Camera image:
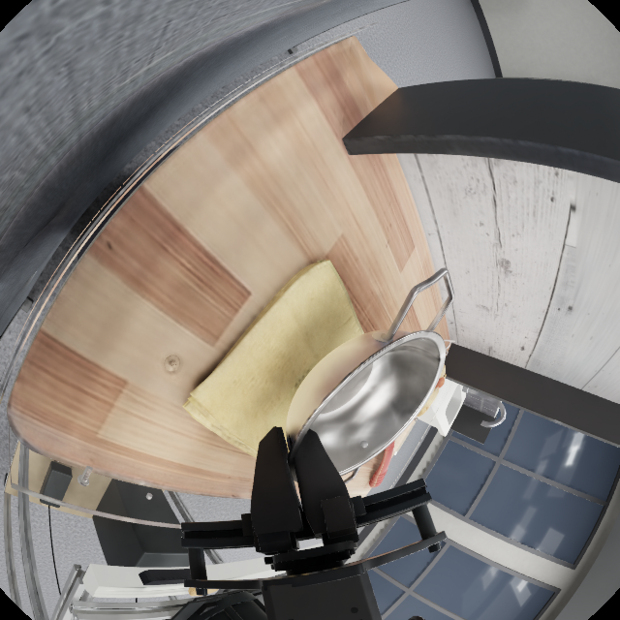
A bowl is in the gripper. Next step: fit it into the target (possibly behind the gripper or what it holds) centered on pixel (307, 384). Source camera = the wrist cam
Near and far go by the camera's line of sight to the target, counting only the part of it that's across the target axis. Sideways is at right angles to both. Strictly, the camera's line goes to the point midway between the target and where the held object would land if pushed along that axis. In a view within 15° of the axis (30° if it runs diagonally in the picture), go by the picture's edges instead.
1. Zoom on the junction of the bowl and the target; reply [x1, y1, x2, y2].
[110, 230, 470, 590]
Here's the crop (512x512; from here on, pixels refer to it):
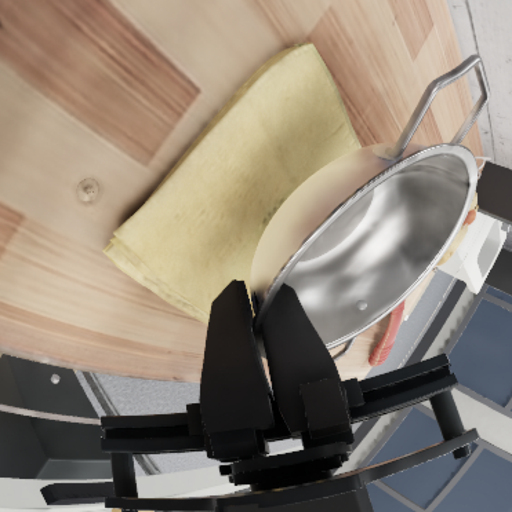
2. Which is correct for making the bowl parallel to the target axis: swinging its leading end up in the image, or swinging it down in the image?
down
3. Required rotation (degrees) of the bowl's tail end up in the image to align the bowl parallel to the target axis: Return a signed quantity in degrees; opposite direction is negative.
15
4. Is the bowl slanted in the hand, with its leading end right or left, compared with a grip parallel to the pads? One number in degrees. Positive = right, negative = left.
-21
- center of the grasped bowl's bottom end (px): [327, 216]
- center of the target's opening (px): [281, 220]
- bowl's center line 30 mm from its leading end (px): [379, 270]
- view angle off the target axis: 53°
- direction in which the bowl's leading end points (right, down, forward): [-0.53, -0.47, 0.71]
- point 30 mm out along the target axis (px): [338, 255]
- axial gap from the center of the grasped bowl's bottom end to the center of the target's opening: 0.0174 m
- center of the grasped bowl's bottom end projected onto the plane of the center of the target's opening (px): [294, 198]
